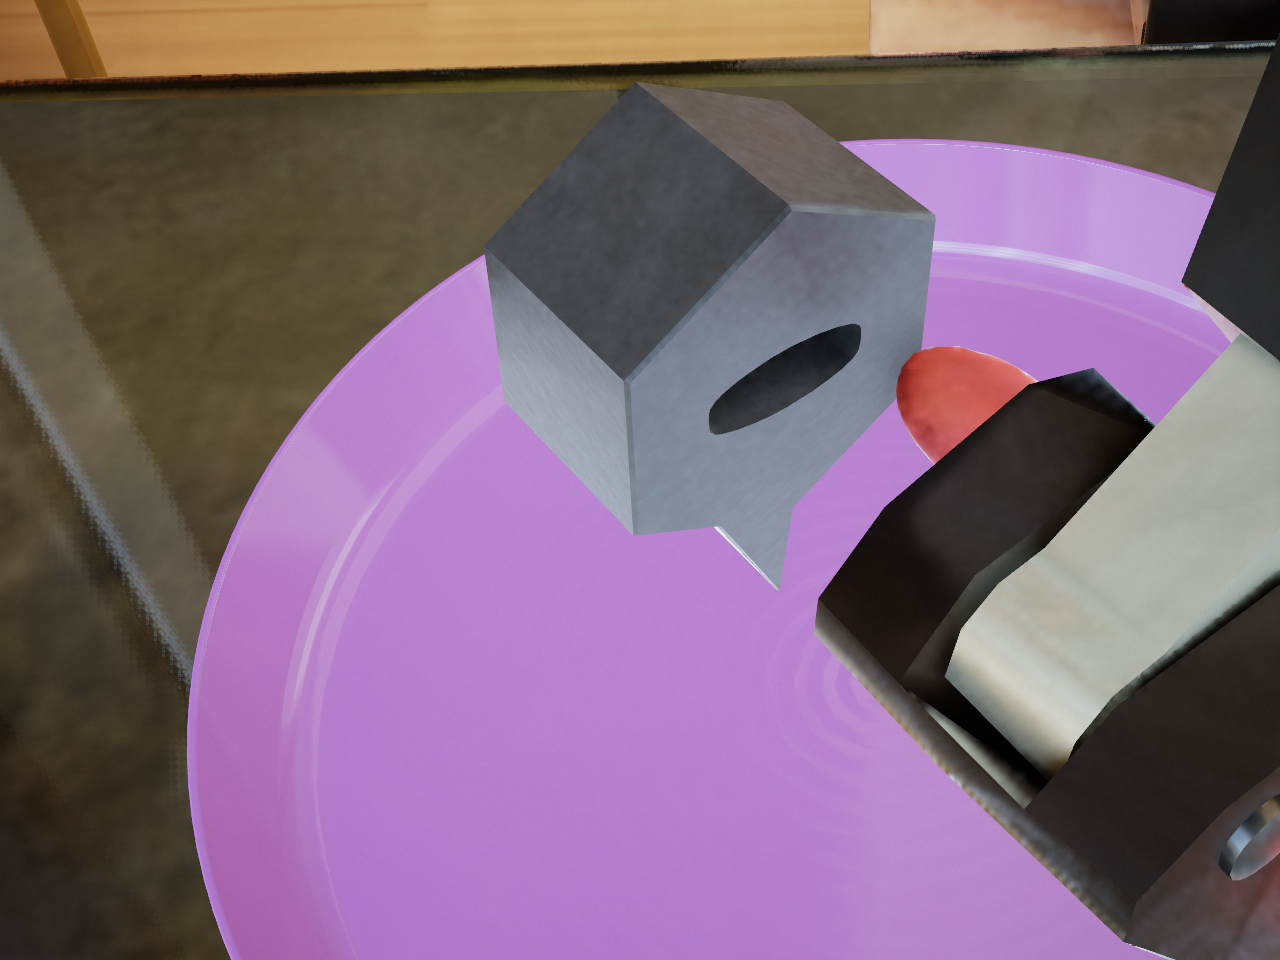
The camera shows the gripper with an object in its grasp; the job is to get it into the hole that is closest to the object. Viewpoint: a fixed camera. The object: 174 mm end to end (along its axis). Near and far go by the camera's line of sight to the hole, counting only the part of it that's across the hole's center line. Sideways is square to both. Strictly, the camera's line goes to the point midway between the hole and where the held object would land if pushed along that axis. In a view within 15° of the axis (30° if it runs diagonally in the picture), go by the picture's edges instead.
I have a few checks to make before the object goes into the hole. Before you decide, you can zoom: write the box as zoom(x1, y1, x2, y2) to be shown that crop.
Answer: zoom(610, 20, 1070, 480)
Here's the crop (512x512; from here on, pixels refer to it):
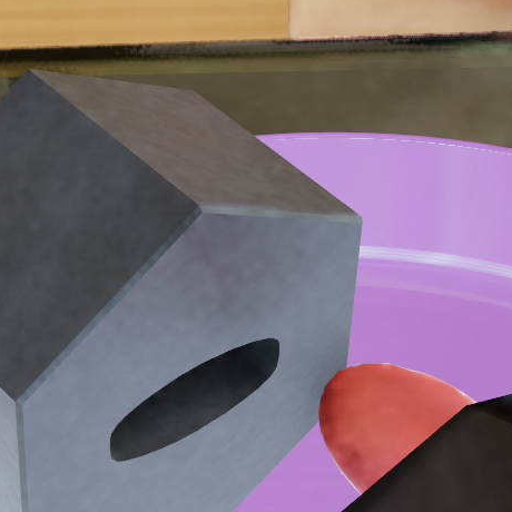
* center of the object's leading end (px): [338, 372]
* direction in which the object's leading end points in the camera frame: [-0.58, -0.65, 0.48]
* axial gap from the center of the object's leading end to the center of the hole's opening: 8.7 mm
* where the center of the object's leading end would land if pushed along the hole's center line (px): [288, 331]

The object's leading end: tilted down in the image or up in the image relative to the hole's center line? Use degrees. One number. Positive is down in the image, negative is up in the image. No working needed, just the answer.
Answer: -3

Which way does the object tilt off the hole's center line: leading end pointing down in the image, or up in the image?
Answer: up

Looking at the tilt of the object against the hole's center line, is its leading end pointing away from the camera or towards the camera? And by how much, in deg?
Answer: towards, 5 degrees

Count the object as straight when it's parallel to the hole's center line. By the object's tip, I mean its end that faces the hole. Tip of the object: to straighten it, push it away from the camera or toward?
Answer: Away

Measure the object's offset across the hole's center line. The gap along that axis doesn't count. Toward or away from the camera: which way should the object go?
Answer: Toward the camera

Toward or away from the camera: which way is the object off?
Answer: Away from the camera
